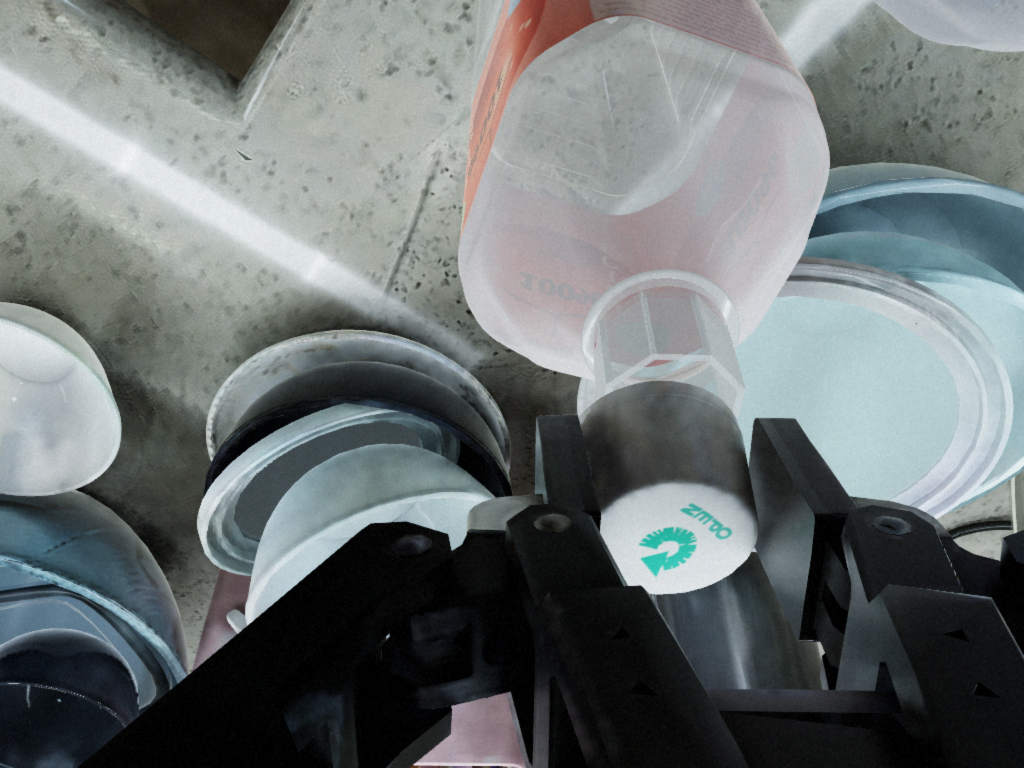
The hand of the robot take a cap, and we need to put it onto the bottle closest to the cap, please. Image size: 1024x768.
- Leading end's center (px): [652, 446]
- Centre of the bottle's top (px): [671, 408]
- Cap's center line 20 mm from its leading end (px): [665, 527]
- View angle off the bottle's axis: 42°
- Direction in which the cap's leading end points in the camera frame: [0.00, -0.64, 0.77]
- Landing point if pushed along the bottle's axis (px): [649, 426]
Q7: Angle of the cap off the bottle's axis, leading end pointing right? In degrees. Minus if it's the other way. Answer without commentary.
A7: 0
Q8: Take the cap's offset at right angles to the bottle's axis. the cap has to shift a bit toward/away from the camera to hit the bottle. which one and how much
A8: toward, 3.6 mm
